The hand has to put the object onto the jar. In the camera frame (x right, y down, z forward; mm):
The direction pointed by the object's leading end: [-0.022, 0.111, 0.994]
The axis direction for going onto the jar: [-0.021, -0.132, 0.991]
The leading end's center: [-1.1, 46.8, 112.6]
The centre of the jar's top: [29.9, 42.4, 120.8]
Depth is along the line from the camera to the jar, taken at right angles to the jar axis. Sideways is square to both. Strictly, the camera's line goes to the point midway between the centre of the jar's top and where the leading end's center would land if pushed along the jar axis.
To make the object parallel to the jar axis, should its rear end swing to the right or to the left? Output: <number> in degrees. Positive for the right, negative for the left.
-3.9
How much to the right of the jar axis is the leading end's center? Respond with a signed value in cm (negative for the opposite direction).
-3.1
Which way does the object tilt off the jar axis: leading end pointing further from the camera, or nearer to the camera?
further
